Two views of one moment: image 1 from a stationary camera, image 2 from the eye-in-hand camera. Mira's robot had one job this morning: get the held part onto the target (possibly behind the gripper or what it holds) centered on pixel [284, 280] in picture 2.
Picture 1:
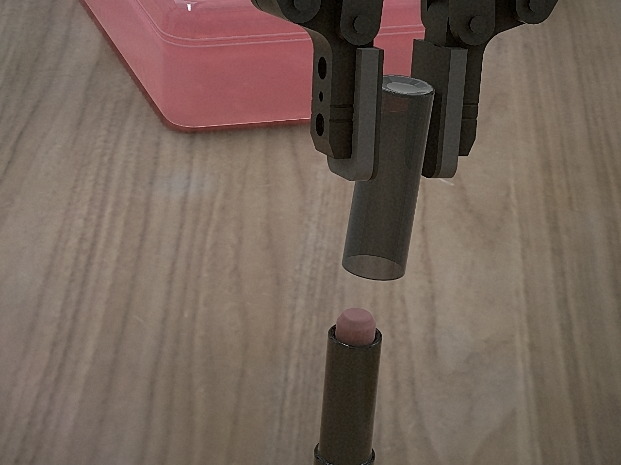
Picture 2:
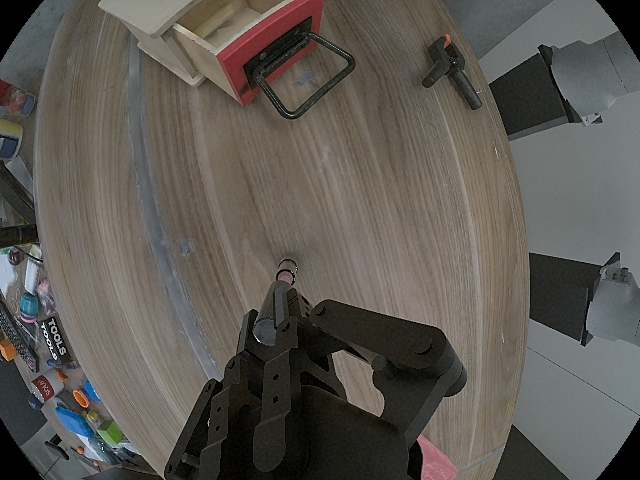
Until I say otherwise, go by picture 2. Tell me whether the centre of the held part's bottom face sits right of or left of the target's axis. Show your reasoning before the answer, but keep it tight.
Leading end at (281, 292), target at (284, 280)
Gap along the axis ≈ 13.1 mm
Pushed straight on, it lands at (282, 287)
Its miss has a component of 1.0 px left
Scale that way ≈ 1.3 px/mm
Offset = 1.0 / 1.3 = 0.8 mm
Answer: left
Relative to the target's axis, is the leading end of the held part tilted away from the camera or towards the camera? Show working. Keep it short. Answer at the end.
If it were straight, the held part would be seen about 17° from end-on
It's seen about 23° from end-on
Its back end leans 23 - 17 = 6° away from the camera, so its leading end points towards the camera
Answer: towards
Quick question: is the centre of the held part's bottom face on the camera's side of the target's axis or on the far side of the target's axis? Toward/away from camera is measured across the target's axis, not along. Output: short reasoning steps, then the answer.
Picture 2: leading end at (281, 292), target at (284, 280)
Picture 1: leading end at (373, 267), target at (357, 313)
Let g be the gap along the axis, d the offset away from picture 2's camera, and s the offset to the right in picture 2
s ≈ -0.7 mm
In picture 2 it looks 8.7 mm out along the axis: 0.25 g + 0.97 d + 0.01 s = 8.7
In picture 1 it looks 13.6 mm out along the axis: 0.88 g + 0.41 d + 0.25 s = 13.6
Solving: g = 13.0 mm, d = 5.6 mm
Answer: far side
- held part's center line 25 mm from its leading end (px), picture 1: (386, 187)
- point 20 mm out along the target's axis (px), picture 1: (362, 252)
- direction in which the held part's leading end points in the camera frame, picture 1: [-0.14, 0.92, 0.37]
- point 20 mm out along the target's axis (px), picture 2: (283, 287)
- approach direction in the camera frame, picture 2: [-0.08, -0.08, 0.99]
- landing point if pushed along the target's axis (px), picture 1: (369, 307)
